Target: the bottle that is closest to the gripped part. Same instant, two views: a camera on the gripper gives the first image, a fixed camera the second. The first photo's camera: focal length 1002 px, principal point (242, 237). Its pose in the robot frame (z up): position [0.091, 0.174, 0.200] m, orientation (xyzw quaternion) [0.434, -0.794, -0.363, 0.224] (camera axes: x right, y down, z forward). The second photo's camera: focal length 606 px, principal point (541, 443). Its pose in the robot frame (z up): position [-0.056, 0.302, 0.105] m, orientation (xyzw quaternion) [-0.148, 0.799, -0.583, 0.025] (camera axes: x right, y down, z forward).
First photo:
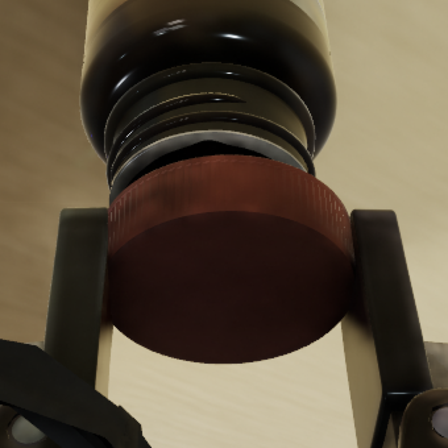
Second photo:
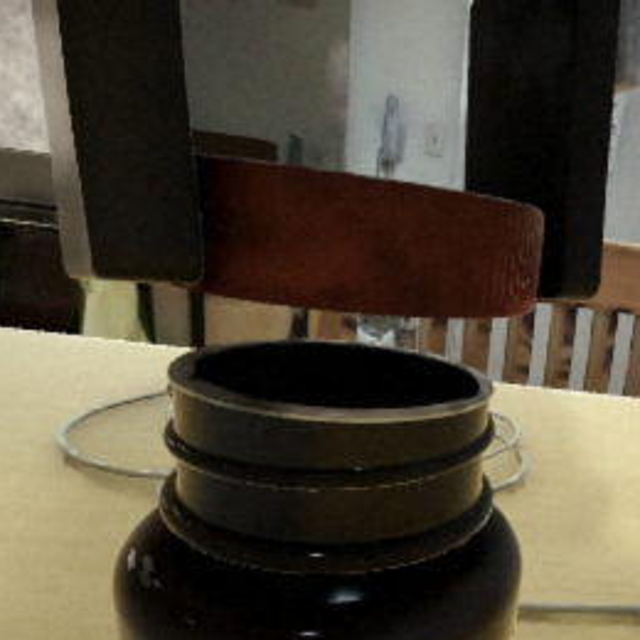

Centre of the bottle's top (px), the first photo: (212, 206)
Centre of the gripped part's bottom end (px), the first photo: (226, 242)
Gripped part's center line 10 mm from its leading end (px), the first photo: (227, 291)
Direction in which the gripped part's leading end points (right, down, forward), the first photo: [-0.03, -0.77, 0.64]
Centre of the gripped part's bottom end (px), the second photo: (357, 286)
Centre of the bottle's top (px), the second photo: (343, 368)
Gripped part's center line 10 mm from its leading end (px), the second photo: (360, 193)
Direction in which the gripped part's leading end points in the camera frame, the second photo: [-0.13, 0.94, 0.32]
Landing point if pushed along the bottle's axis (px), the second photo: (354, 365)
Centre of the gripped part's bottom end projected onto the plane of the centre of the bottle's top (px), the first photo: (224, 200)

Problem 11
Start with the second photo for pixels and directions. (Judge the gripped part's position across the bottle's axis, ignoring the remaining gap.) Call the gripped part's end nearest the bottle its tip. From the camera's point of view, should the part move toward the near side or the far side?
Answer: Toward the near side.

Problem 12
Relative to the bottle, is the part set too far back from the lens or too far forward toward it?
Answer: Too far back from the lens, 2 mm.

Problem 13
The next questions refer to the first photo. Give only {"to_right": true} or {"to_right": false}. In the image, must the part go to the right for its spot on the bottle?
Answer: {"to_right": false}

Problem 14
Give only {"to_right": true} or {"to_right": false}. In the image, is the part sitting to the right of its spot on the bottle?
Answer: {"to_right": true}
